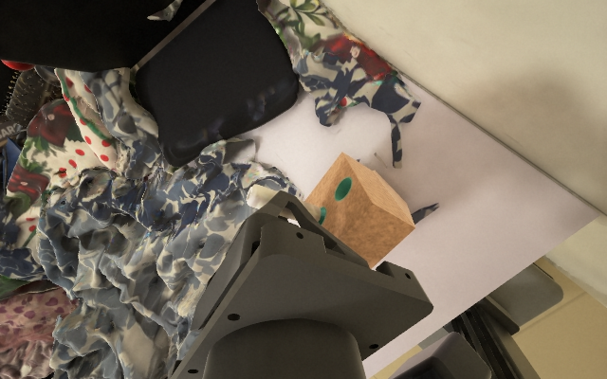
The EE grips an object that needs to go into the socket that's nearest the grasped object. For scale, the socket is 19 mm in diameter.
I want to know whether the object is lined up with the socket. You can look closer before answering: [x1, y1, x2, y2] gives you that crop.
[230, 150, 340, 260]
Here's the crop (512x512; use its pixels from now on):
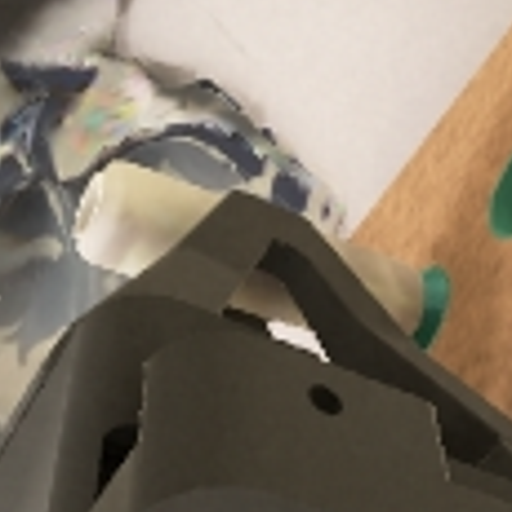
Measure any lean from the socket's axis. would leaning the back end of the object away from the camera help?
yes
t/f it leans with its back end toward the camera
true
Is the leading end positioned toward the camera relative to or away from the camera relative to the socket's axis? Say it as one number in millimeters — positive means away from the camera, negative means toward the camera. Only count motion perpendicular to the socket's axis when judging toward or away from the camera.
-2.1
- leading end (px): (405, 312)
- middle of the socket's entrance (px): (414, 319)
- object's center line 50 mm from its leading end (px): (138, 222)
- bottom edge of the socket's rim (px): (390, 368)
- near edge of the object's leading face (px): (426, 321)
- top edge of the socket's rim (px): (438, 271)
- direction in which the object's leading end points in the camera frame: [0.84, 0.33, 0.44]
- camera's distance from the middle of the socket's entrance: 19.2 cm
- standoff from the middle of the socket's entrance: 3.2 mm
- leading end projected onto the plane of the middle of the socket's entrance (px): (420, 319)
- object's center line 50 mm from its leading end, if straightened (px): (146, 184)
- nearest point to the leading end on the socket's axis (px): (399, 312)
